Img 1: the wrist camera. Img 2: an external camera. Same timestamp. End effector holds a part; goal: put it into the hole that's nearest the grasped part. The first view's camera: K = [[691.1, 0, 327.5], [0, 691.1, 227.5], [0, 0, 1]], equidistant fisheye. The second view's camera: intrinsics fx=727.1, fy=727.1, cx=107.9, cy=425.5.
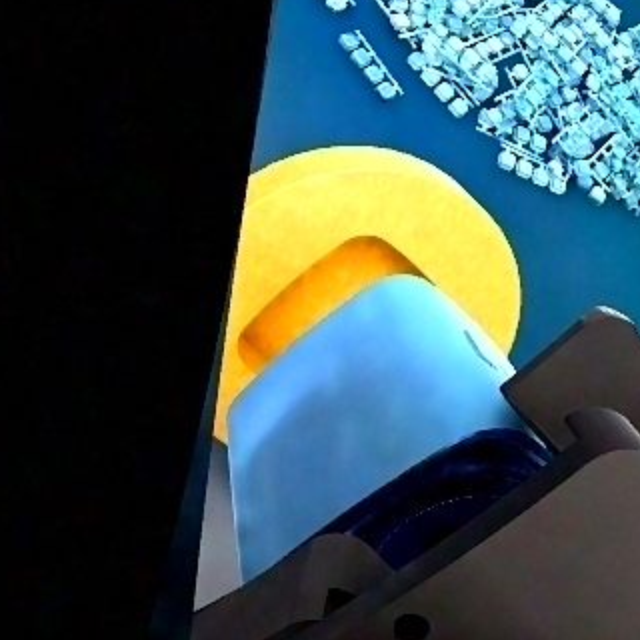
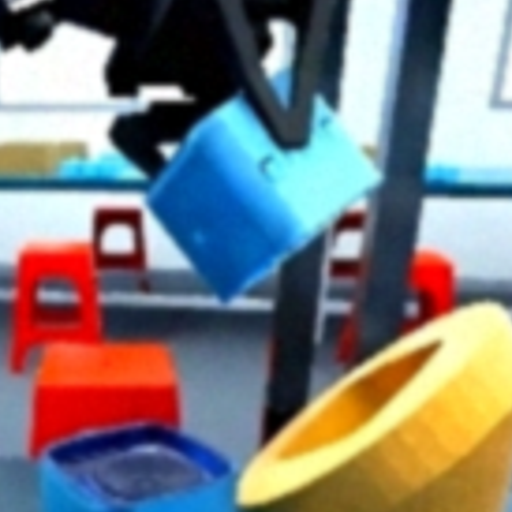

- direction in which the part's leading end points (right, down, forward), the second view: [0.61, 0.79, 0.01]
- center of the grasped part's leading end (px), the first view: [381, 410]
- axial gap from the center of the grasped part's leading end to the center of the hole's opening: 73 mm
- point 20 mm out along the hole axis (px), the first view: [366, 370]
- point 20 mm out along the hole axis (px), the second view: [327, 370]
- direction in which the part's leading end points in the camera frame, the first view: [-0.17, -0.39, 0.90]
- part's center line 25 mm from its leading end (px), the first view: [404, 468]
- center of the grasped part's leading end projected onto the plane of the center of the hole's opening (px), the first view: [330, 287]
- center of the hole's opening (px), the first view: [354, 341]
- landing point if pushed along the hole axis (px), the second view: [398, 365]
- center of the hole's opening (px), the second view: [354, 403]
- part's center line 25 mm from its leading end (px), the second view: [267, 203]

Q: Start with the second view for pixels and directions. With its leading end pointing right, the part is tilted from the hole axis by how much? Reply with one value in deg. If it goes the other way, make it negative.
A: -2

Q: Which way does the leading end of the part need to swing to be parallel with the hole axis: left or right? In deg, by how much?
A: right, 2°
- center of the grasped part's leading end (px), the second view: [300, 246]

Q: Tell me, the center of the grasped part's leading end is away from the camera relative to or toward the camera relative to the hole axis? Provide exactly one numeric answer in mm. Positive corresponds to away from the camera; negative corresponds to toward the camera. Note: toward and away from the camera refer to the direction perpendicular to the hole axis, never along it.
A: 9

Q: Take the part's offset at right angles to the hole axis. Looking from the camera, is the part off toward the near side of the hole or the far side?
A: Far side
